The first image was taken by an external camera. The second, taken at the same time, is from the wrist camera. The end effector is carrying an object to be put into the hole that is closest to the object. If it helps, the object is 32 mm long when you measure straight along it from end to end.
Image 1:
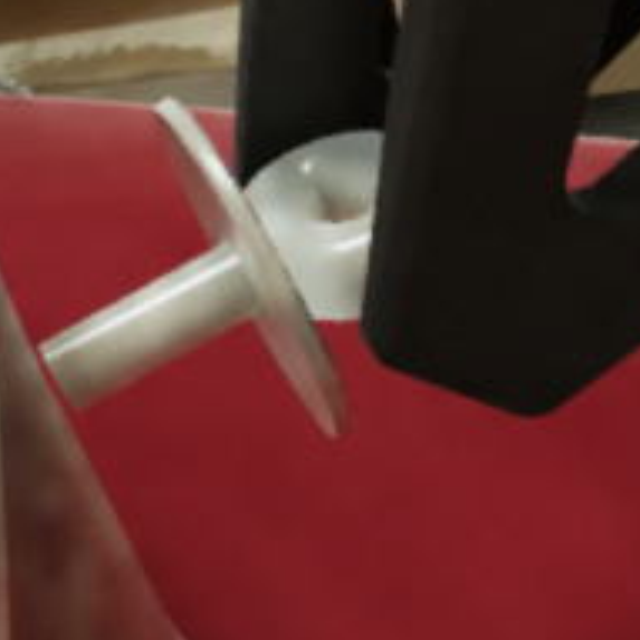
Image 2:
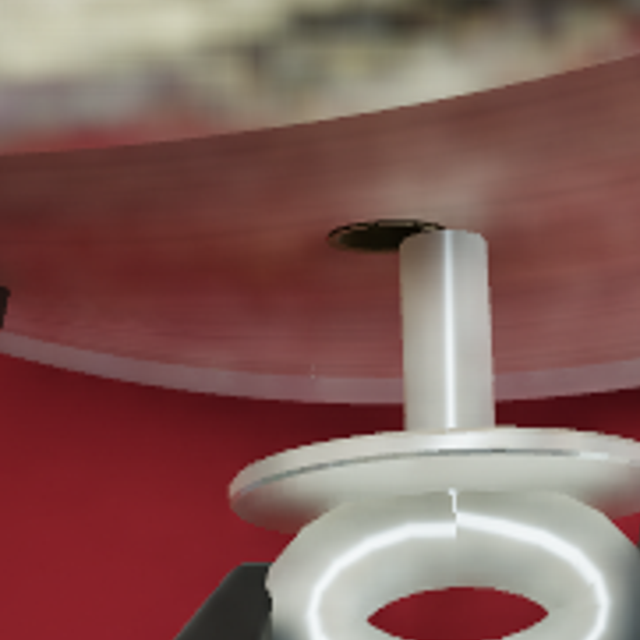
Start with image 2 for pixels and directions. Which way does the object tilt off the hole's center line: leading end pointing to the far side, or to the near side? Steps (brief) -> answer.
If it were straight, the object would be seen about 76° from end-on
It's seen about 71° from end-on
Its back end leans 76 - 71 = 5° to the near side, so its leading end points to the far side
So: far side
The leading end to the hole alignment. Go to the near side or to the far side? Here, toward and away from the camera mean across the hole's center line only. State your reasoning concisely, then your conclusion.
Image 2: leading end at (443, 243), hole at (387, 240)
Image 1: leading end at (57, 379), hole at (65, 429)
Let g be the gap along the axis, d the offset away from image 2's camera, and s the offset to the right in image 2
s ≈ 3.6 mm
In image 2 it looks 0.4 mm out along the axis: 0.97 g + 0.24 d = 0.4
In image 1 it looks -3.5 mm across the axis (down is positive): 0.9 d - 0.44 s = -3.5
Solving: g = 0.9 mm, d = -2.1 mm
So: far side
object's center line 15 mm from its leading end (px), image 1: (241, 277)
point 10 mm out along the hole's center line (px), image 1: (195, 370)
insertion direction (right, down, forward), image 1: [-0.91, 0.42, -0.07]
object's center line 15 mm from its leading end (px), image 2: (452, 475)
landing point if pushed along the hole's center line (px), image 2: (442, 229)
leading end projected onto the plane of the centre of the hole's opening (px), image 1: (45, 384)
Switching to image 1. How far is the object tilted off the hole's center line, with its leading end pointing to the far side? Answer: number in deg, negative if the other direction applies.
+3
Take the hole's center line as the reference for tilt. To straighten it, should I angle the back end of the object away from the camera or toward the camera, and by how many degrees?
Away from the camera, 3 degrees
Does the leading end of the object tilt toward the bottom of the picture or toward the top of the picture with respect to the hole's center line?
down
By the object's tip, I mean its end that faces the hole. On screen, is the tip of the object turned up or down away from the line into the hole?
down
